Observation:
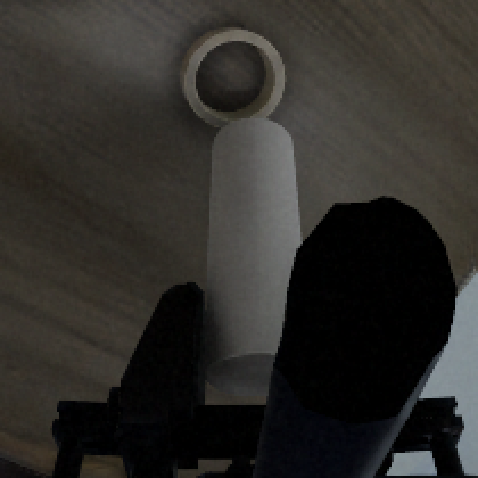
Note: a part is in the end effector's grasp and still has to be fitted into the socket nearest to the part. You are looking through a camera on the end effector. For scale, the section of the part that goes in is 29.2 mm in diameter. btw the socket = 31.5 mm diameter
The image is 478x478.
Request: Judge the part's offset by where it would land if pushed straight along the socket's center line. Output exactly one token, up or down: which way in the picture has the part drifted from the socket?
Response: down
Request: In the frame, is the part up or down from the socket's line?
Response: It's down from the line in the frame.
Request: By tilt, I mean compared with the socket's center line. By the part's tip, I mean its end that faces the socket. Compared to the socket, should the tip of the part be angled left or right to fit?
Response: Left.
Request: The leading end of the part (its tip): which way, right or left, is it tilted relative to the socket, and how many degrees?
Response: Right, 12°
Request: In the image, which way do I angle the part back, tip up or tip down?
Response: Tip down
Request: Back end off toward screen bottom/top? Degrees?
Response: Toward screen bottom, 26°
